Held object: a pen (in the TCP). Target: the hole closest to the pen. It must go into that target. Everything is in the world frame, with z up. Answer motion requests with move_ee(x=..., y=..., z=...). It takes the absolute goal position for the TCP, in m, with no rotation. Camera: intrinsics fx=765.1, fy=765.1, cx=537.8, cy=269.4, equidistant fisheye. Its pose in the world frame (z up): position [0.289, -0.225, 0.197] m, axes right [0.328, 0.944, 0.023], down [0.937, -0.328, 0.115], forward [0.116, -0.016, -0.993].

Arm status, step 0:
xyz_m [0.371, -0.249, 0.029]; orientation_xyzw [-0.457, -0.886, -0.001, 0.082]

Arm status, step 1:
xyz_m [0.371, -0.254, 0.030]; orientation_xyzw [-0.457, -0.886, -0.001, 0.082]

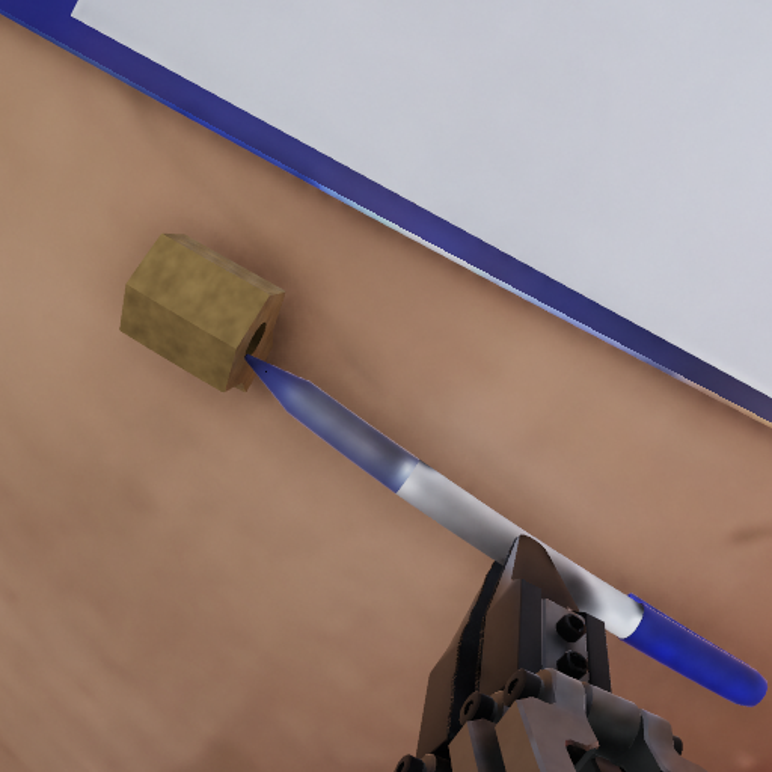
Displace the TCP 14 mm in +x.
move_ee(x=0.385, y=-0.254, z=0.030)
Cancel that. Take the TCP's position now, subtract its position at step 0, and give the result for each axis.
[0.000, -0.005, 0.001]
